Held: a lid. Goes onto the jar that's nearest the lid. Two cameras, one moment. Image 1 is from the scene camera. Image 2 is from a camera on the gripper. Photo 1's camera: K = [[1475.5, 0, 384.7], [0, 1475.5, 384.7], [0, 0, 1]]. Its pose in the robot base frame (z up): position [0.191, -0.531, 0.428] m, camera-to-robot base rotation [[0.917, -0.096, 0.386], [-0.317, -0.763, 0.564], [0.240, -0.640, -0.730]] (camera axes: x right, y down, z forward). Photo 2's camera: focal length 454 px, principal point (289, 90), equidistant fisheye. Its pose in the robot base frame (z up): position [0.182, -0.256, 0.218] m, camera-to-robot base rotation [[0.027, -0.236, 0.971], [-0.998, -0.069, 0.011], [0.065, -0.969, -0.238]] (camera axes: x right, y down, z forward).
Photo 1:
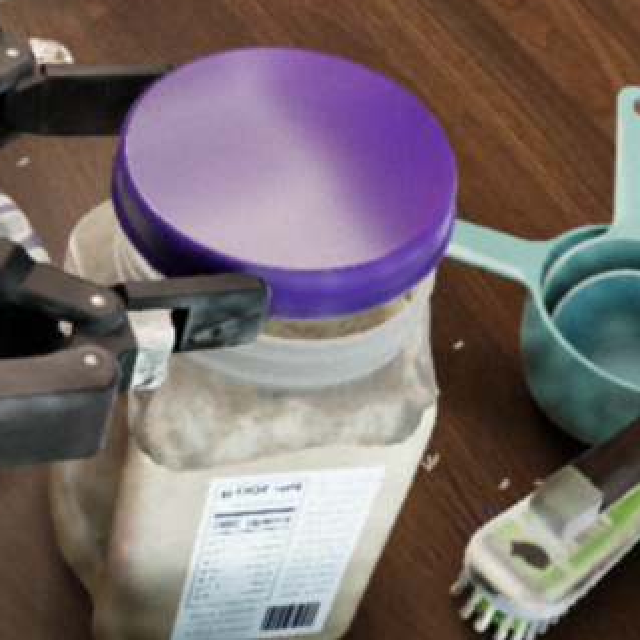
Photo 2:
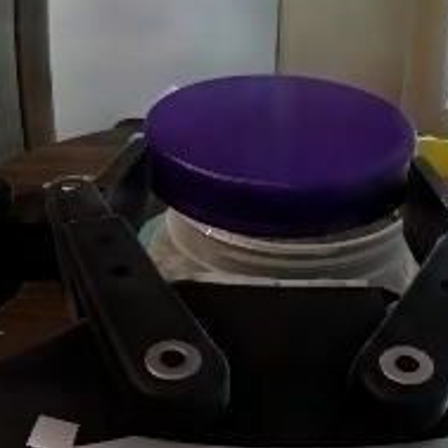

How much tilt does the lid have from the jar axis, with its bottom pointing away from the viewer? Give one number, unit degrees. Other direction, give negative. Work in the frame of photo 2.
6
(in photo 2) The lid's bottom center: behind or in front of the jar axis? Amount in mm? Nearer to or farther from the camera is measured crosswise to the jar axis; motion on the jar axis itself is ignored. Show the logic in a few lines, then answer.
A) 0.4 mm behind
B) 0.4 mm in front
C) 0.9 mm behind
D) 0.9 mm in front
Photo 2: bottom at (279, 153), jar at (294, 177)
Photo 1: bottom at (286, 191), jar at (283, 227)
Let g be the gap along the axis, d the offset away from photo 2's camera, and s the offset to the right in photo 2
s ≈ -5.8 mm
In photo 2 it looks 7.6 mm out along the axis: 0.91 g + 0.42 d + 0.01 s = 7.6
In photo 1 it looks -1.8 mm across the axis (right is positive): 0.89 d + 0.45 s = -1.8
Solving: g = 8.0 mm, d = 0.9 mm
Answer: C
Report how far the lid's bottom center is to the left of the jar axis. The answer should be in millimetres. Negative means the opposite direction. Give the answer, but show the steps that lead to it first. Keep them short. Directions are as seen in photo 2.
Bottom at (279, 153), jar at (294, 177)
Gap along the axis ≈ 8.0 mm
Pushed straight on, it lands at (277, 174)
Its miss has a component of 16.5 px to the left
Scale that way ≈ 2.86 px/mm
Offset = 16.5 / 2.86 = 5.8 mm
Answer: 5.8
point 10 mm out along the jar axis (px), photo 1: (290, 200)
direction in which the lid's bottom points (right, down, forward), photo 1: [-0.15, 0.63, 0.76]
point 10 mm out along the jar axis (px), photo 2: (296, 150)
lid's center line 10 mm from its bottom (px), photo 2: (280, 127)
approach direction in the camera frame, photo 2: [-0.06, 0.97, 0.24]
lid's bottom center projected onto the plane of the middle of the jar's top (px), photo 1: (280, 212)
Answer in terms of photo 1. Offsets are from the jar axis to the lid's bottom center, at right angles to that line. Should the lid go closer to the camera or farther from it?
Closer
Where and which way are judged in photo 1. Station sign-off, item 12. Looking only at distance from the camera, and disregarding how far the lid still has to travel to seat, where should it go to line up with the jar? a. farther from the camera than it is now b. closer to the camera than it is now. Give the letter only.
b
